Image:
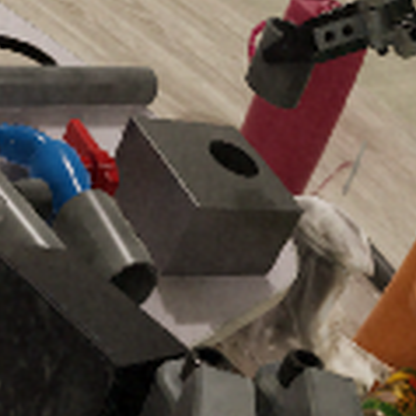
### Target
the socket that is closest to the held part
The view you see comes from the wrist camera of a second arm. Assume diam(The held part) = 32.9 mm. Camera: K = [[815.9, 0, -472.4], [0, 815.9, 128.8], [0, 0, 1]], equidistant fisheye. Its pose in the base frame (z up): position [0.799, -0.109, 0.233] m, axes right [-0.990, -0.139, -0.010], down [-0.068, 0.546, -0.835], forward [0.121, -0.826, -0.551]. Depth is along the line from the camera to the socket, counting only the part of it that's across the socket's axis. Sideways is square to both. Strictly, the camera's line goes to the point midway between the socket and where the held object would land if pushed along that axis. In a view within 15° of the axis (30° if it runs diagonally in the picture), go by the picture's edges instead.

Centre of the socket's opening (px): (233, 158)
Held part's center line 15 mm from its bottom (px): (282, 65)
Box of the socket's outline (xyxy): [208, 140, 259, 177]
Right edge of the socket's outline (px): (258, 173)
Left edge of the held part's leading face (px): (244, 76)
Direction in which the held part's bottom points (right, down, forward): [0.02, 0.82, 0.57]
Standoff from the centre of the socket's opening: 4.53 cm
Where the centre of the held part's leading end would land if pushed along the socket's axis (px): (238, 166)
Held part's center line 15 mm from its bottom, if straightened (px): (281, 64)
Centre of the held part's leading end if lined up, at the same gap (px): (266, 84)

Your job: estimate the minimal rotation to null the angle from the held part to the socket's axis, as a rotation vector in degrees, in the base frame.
[1, 0, 0]

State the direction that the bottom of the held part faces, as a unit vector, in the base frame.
[-0.01, -0.02, -1.00]

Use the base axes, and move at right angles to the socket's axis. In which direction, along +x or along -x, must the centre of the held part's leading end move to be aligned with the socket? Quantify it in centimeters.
Can't tell exactly from this view: probably between 1.20 cm -x and 0.00 cm. I'd look again from closer, or from another side.

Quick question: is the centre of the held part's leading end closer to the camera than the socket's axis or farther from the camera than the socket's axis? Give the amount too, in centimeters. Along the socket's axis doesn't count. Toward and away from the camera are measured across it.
Can't tell exactly from this view: somewhere between 1.50 cm closer and 0.50 cm farther. I'd look again from closer, or from another side.

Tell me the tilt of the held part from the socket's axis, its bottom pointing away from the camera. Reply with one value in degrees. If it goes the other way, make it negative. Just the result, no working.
+1

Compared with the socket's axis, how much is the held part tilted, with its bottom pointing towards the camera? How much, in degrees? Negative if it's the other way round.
-1
